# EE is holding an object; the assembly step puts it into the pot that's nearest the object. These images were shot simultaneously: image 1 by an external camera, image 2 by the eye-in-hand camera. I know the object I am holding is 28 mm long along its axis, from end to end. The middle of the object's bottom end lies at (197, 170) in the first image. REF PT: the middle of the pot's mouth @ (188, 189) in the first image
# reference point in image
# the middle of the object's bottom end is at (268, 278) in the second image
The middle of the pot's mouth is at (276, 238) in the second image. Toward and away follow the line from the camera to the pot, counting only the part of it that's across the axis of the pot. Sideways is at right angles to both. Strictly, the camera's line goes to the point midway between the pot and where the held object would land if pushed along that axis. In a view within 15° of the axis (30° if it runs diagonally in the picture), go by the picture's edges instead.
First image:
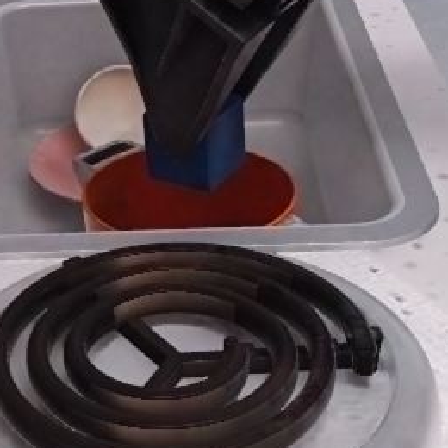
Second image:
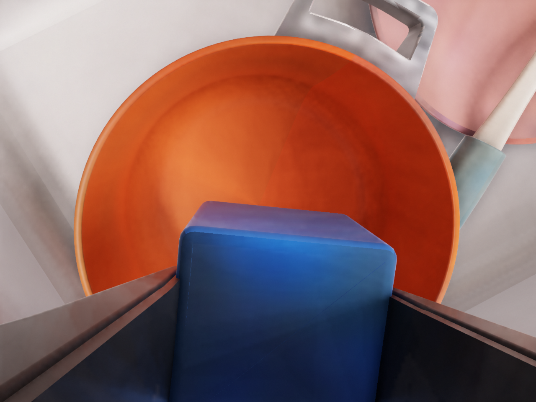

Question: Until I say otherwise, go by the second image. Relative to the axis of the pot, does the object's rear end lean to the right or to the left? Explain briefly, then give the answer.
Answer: Leading end at (268, 278)
20 mm back along its center line: (275, 319)
If it were straight, that would be at (283, 322)
The difference has a component of 6.1 px to the left
At about 6.75 px/mm, that's 6.1 / 6.75 = 0.9 mm
Its rear end leans asin(0.9 / 20) = 3° that way, so its leading end points to the right
Answer: left
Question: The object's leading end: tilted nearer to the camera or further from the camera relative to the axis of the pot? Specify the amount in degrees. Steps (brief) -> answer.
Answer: If it were straight, the object would be seen about 20° from end-on
It's seen about 18° from end-on
Its rear end leans 20 - 18 = 2° nearer to the camera, so its leading end points further from the camera
Answer: further, 2°
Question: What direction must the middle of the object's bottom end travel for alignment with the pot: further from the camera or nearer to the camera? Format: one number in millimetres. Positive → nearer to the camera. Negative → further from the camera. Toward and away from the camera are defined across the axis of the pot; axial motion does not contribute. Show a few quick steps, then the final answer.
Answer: The second image: leading end at (268, 278), pot at (276, 238)
The first image: leading end at (197, 170), pot at (188, 189)
Let g be the gap along the axis, d the offset away from the second image's camera, and s the offset to the right in the second image
s ≈ -4.7 mm
In the second image it looks 6.1 mm out along the axis: 0.27 g + 0.96 d + 0.09 s = 6.1
In the first image it looks 7.5 mm out along the axis: 0.88 g - 0.02 d + 0.47 s = 7.5
Solving: g = 11.1 mm, d = 3.7 mm
Answer: 3.7
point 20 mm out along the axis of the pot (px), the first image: (187, 144)
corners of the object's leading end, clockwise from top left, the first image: (146, 179), (184, 146), (247, 161), (210, 195)
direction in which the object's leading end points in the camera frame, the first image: [0.13, 0.85, 0.52]
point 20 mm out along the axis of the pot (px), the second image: (290, 265)
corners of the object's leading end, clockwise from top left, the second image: (201, 198), (349, 213), (331, 353), (188, 342)
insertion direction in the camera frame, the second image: [-0.11, -0.15, 0.98]
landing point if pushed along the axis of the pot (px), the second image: (262, 262)
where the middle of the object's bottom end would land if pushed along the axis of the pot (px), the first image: (197, 195)
